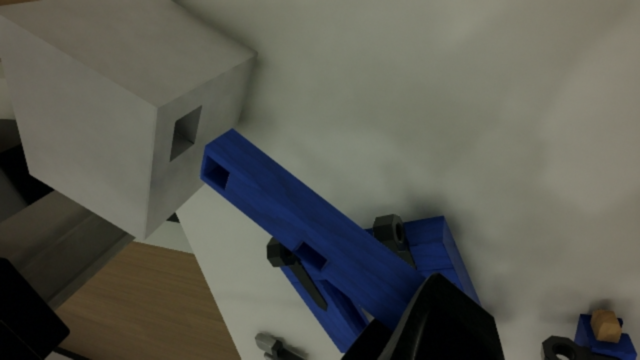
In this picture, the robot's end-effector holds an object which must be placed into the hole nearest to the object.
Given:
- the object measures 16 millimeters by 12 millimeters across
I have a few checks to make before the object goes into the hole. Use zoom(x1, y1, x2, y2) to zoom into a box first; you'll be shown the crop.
zoom(120, 30, 380, 290)
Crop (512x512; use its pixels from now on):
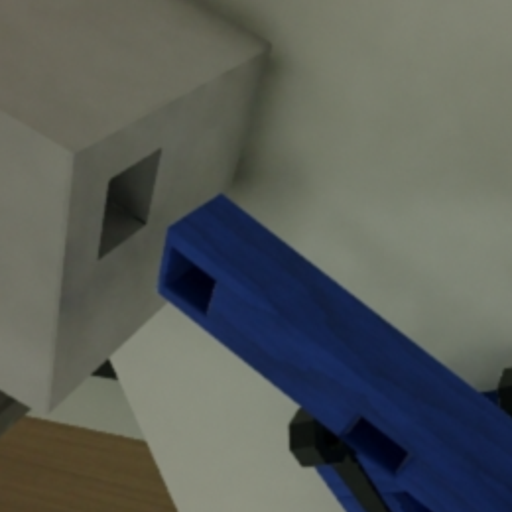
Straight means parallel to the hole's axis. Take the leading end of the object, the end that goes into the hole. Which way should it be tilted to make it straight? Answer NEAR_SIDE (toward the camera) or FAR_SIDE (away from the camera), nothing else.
NEAR_SIDE
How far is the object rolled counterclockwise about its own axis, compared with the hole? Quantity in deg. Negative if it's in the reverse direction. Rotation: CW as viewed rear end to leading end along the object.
6.2
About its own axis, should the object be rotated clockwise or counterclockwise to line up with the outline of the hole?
Clockwise
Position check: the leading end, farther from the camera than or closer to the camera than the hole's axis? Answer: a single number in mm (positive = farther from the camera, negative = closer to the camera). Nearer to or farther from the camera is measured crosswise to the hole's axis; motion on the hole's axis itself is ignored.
-0.1
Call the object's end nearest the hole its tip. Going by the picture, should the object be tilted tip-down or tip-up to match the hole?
tip-down
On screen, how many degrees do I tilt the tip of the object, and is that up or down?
7.2°, down
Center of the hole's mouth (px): [129, 204]
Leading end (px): [187, 242]
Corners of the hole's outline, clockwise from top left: [108, 180], [162, 146], [146, 224], [97, 261]
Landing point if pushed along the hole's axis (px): [127, 206]
